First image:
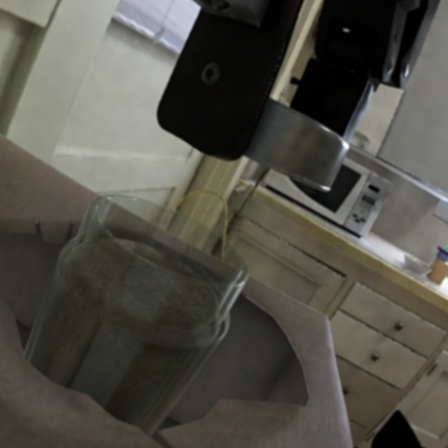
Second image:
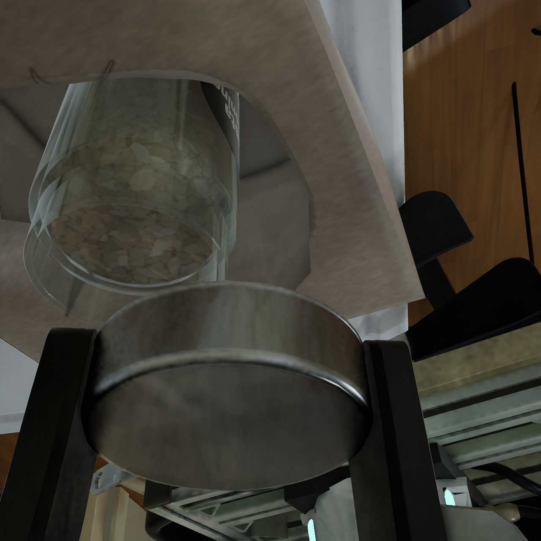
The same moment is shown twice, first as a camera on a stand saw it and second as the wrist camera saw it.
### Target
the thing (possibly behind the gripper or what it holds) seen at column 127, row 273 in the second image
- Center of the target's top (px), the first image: (172, 234)
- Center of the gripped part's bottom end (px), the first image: (251, 152)
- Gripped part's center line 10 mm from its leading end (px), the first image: (268, 117)
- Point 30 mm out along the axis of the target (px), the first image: (230, 110)
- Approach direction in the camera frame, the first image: [-0.40, 0.90, 0.17]
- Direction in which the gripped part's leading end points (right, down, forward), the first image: [-0.40, 0.90, 0.19]
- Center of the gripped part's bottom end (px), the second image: (230, 365)
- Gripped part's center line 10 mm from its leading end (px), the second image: (228, 420)
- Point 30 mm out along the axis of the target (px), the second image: (104, 412)
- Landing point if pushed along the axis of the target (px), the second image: (231, 264)
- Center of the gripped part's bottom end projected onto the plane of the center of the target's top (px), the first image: (213, 230)

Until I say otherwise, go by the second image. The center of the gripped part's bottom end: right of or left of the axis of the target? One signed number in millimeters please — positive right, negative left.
19.6

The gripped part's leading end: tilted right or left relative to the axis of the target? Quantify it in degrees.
Right, 1°

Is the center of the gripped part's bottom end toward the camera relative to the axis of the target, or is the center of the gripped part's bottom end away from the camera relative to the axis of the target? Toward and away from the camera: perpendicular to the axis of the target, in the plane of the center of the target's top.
Toward
